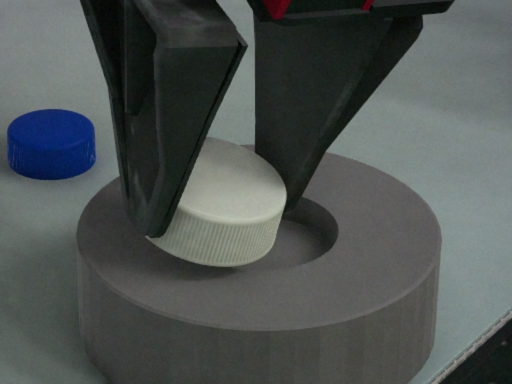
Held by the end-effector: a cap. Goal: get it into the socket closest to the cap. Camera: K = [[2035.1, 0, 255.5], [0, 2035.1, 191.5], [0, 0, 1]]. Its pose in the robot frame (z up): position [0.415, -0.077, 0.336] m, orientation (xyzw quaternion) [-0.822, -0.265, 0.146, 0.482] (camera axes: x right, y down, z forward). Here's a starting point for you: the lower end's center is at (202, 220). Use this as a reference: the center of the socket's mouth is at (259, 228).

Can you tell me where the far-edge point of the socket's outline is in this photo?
(258, 189)
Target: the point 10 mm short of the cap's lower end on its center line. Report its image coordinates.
(210, 192)
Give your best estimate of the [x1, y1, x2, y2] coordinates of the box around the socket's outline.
[179, 189, 338, 270]
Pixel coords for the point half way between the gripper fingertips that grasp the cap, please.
(196, 190)
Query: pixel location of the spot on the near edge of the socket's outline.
(259, 270)
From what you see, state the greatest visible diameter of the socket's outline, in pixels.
159
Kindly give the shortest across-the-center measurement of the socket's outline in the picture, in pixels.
81
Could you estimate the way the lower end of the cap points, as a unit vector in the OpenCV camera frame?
[-0.25, 0.80, 0.55]
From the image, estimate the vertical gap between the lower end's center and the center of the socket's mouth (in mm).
8
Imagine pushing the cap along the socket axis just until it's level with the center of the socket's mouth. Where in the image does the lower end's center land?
(202, 244)
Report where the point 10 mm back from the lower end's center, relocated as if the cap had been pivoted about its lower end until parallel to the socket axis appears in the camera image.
(202, 190)
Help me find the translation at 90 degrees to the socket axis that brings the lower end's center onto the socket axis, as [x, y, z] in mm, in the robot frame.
[7.9, 17.3, 0.0]
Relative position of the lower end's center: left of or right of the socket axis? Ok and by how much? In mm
16 mm left
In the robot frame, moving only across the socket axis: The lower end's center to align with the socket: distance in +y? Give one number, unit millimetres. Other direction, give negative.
17
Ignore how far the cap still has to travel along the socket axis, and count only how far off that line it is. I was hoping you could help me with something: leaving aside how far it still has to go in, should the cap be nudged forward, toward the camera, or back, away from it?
back
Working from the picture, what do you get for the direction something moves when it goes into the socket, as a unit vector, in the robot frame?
[0.00, 0.00, -1.00]
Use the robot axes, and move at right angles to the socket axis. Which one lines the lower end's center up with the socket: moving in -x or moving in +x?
+x
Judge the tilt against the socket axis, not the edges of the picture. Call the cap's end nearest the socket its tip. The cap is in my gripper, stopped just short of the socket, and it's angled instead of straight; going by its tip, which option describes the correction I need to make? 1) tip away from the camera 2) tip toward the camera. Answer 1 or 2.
2
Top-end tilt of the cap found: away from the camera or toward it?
The top end is tilted 4.9° toward the camera.
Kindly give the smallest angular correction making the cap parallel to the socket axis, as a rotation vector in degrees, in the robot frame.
[4, -14, 0]
